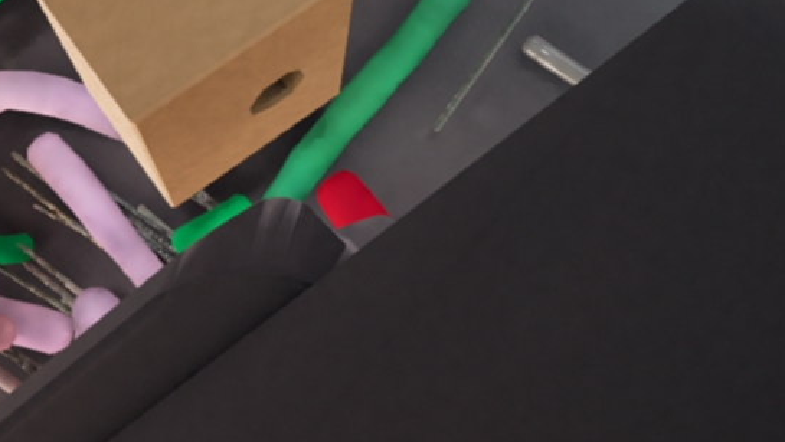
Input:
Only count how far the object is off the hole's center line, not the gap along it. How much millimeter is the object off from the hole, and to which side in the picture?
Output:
1.5 mm to the left

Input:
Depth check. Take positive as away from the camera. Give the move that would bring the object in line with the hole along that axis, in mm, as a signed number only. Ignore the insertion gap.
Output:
+4.5

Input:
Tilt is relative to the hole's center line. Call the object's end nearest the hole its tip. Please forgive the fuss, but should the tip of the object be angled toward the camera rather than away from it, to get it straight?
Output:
Yes

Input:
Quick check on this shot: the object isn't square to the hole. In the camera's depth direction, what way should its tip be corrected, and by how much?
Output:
Toward the camera, 6°
